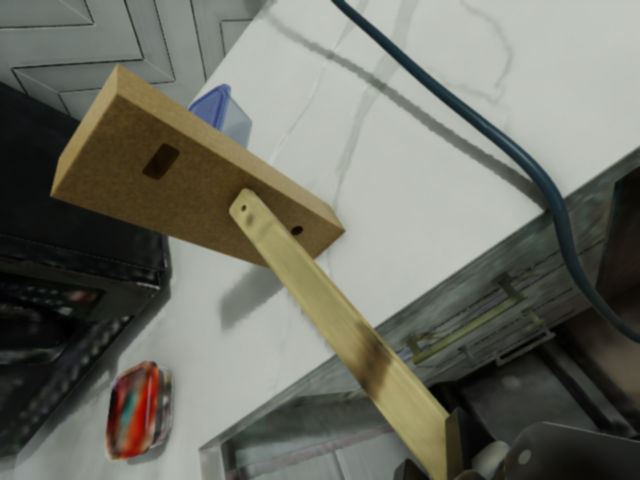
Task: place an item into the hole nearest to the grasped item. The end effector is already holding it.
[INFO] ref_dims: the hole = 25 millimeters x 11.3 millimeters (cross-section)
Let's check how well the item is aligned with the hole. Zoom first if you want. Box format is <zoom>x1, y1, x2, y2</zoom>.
<zoom>190, 160, 340, 310</zoom>
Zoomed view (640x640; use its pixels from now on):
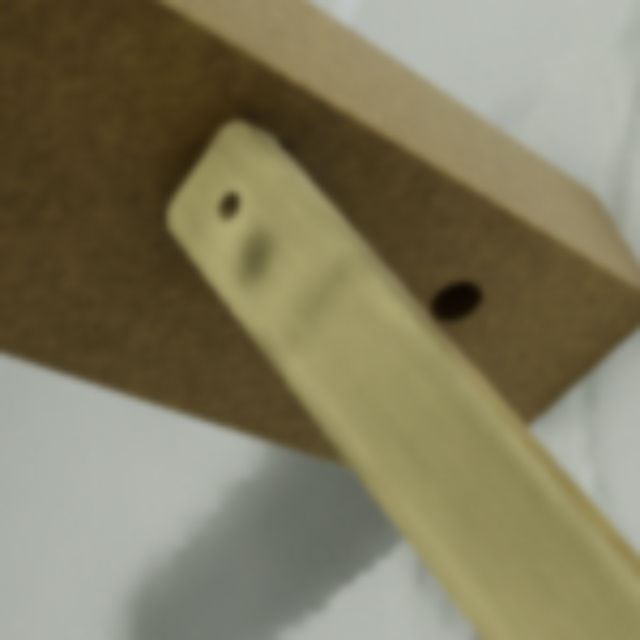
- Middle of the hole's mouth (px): [224, 185]
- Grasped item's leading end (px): [212, 170]
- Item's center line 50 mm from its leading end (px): [353, 342]
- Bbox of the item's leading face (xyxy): [166, 119, 255, 219]
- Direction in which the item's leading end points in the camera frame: [-0.57, -0.58, 0.59]
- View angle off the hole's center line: 41 degrees
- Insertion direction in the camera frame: [-0.38, -0.70, 0.60]
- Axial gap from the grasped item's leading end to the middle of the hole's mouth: 2.5 mm
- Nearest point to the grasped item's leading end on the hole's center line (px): [227, 194]
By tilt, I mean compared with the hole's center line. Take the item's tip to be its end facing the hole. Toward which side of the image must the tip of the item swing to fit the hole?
Right
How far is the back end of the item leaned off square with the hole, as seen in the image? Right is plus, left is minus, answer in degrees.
12°
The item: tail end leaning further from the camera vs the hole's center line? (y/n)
No
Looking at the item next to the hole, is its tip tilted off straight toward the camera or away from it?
Its tip is tilted off away from the camera.
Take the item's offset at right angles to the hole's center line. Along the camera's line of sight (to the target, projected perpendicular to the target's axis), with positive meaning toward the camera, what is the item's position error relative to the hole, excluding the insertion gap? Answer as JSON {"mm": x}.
{"mm": 5.9}
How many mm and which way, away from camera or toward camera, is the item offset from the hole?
5.9 mm toward the camera.
